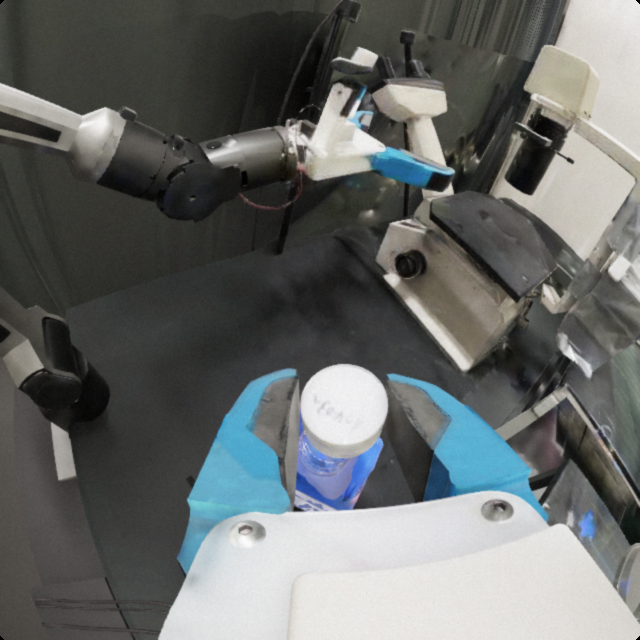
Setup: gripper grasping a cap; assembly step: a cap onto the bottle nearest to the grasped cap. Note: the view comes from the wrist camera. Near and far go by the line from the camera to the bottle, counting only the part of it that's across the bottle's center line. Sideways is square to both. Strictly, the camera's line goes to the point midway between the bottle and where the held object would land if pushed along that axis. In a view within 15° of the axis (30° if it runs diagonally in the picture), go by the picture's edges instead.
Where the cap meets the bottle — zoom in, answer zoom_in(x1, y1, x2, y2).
zoom_in(260, 360, 400, 500)
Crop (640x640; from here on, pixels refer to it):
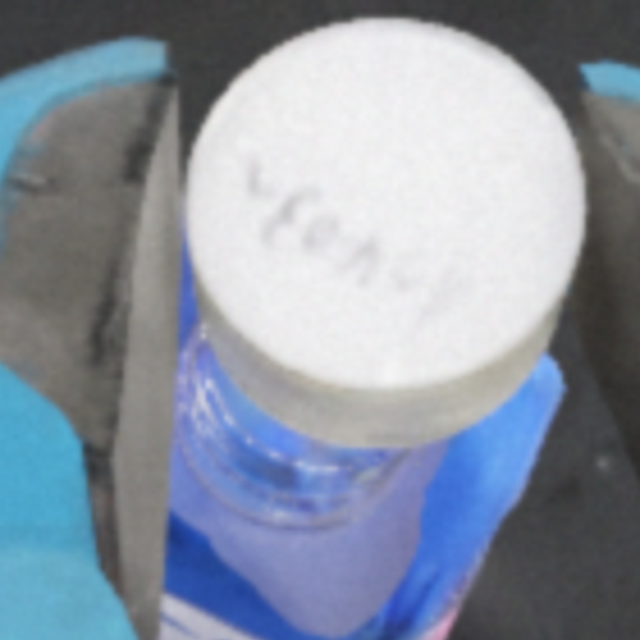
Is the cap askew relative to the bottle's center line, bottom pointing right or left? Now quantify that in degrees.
right, 8°
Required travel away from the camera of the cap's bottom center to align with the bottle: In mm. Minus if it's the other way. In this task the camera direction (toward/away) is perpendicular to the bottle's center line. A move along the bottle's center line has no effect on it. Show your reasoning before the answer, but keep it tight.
Bottom at (379, 269), bottle at (326, 352)
Gap along the axis ≈ 33.4 mm
Pushed straight on, it lands at (326, 352)
Its miss has a component of 0.5 px away from the camera
Scale that way ≈ 7.14 px/mm
Offset = 0.5 / 7.14 = 0.1 mm
Answer: -0.1
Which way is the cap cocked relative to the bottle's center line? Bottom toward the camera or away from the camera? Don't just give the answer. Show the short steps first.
Bottom at (379, 269)
20 mm back along its center line: (383, 208)
If it were straight, that would be at (422, 202)
The difference has a component of 23.5 px toward the camera
At about 9.23 px/mm, that's 23.5 / 9.23 = 2.5 mm
Its back end leans asin(2.5 / 20) = 7° that way, so its bottom points away from the camera
Answer: away
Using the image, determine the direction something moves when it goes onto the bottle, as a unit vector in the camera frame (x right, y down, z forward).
[-0.14, 0.61, 0.78]
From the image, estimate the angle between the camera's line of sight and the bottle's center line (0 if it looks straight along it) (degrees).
19°
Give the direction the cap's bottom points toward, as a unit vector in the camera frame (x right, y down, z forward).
[0.05, 0.59, 0.81]
